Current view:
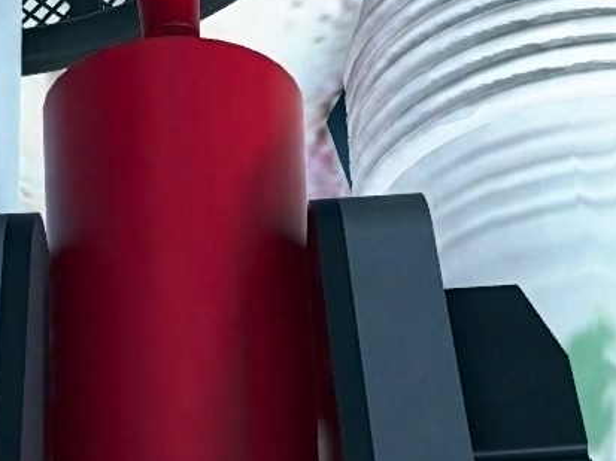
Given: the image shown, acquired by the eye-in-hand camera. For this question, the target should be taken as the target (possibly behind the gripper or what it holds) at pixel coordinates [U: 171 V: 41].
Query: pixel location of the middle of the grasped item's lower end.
(173, 109)
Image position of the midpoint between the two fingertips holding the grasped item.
(182, 383)
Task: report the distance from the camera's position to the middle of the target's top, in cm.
11.0 cm
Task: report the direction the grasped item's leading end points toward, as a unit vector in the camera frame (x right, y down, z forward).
[-0.04, -0.85, 0.52]
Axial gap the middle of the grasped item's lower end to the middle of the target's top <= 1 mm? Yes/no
No
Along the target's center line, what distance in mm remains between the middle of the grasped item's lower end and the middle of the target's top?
5.7 mm
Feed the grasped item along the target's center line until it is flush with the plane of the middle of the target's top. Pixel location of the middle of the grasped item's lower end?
(171, 42)
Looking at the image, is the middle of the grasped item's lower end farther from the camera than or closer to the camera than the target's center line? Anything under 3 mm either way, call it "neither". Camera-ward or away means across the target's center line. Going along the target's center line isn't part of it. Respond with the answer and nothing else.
neither
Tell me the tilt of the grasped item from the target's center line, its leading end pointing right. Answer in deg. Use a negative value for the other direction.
0
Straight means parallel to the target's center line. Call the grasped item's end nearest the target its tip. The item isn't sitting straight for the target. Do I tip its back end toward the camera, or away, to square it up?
Toward
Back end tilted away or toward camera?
away
